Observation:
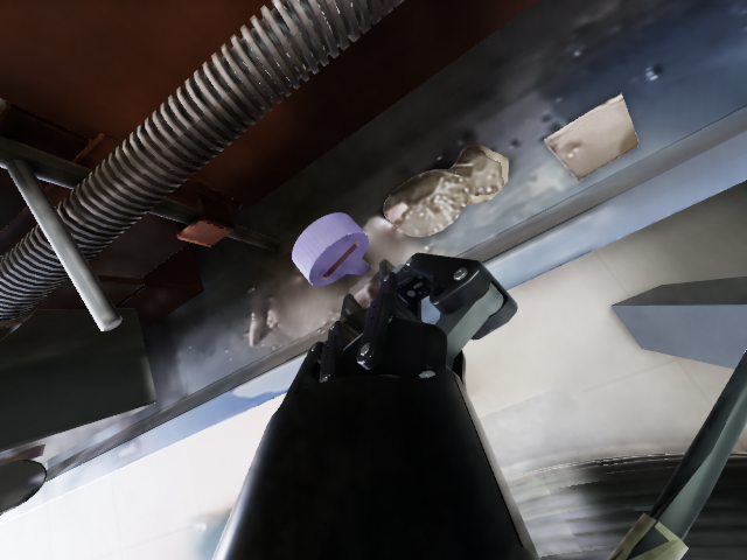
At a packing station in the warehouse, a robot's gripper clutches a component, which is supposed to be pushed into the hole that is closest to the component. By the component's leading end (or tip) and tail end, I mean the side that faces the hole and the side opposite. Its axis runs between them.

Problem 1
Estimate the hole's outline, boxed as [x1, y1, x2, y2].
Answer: [322, 242, 359, 277]

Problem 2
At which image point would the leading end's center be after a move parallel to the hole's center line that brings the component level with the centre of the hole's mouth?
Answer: (348, 258)

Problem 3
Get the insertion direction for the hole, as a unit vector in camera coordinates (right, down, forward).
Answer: [-0.64, -0.71, 0.29]

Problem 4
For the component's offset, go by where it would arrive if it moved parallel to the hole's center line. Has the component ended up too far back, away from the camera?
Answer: Yes

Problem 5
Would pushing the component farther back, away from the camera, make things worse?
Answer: Yes

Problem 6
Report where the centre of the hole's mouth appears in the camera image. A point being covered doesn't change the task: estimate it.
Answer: (340, 260)

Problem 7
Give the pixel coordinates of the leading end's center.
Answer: (369, 282)

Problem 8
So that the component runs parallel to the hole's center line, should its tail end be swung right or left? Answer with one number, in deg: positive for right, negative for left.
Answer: 2

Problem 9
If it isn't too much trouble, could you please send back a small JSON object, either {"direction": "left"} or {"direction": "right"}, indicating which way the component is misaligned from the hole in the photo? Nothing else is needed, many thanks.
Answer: {"direction": "right"}

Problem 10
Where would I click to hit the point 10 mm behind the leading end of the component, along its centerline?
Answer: (376, 291)

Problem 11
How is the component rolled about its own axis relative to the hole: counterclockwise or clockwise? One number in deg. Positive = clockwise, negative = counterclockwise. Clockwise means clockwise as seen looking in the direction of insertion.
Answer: -9
